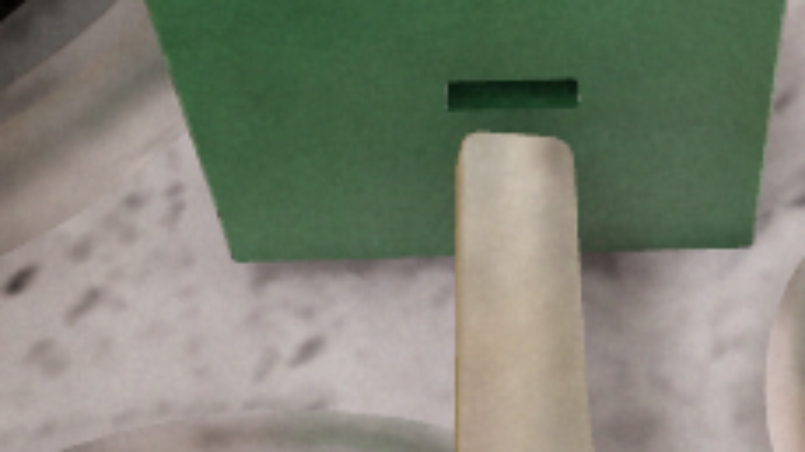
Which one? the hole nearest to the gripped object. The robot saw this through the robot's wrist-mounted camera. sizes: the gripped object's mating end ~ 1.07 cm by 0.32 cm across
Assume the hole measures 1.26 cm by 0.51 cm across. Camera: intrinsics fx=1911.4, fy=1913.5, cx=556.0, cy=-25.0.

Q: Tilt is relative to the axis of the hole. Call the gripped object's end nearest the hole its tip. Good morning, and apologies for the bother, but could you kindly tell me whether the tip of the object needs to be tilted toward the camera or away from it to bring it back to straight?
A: Away

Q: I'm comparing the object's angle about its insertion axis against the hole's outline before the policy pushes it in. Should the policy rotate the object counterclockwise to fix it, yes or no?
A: Yes.

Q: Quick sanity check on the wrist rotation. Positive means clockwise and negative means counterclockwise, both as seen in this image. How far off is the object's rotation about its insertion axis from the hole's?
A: 10°

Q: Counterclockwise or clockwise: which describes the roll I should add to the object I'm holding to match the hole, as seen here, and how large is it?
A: Counterclockwise, 10°.

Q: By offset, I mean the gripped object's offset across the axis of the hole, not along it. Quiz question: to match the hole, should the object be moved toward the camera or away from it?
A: Away from it
